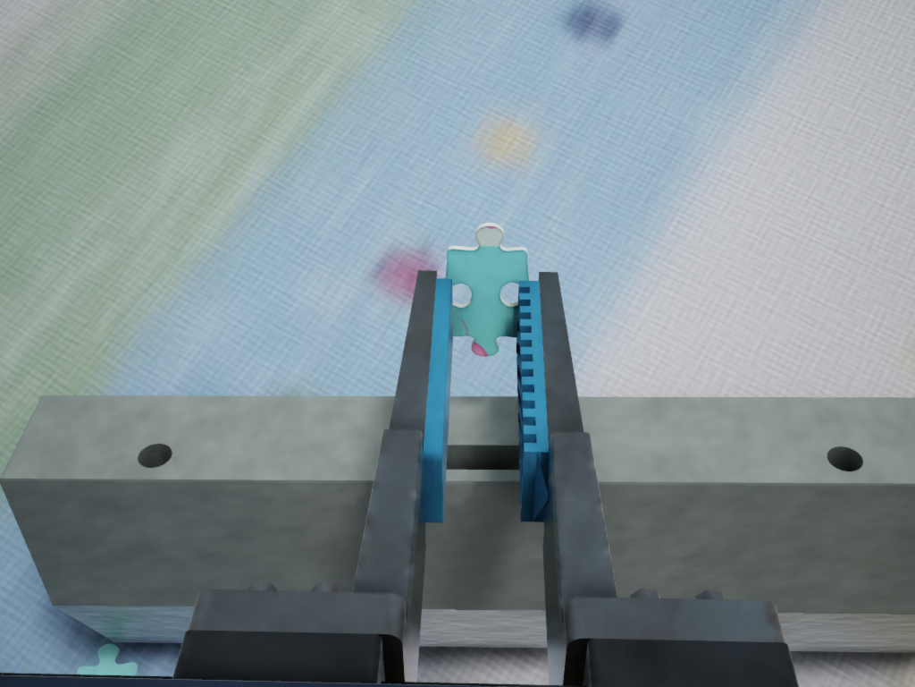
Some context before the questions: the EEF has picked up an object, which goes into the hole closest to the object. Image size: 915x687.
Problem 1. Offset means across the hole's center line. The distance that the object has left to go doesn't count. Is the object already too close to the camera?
No
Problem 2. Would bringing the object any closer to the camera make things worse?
No
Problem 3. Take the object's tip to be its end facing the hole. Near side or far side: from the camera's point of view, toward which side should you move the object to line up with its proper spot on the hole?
Near side
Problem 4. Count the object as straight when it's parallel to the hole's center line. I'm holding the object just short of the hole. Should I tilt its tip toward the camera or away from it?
Away from the camera.
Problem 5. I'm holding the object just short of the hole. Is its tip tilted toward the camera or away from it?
Toward the camera.
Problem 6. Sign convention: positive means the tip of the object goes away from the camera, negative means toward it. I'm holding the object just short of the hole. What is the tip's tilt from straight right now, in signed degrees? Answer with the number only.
-5
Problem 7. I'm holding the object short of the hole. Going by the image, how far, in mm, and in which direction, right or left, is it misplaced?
2.0 mm, left
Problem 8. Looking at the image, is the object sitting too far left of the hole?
Yes
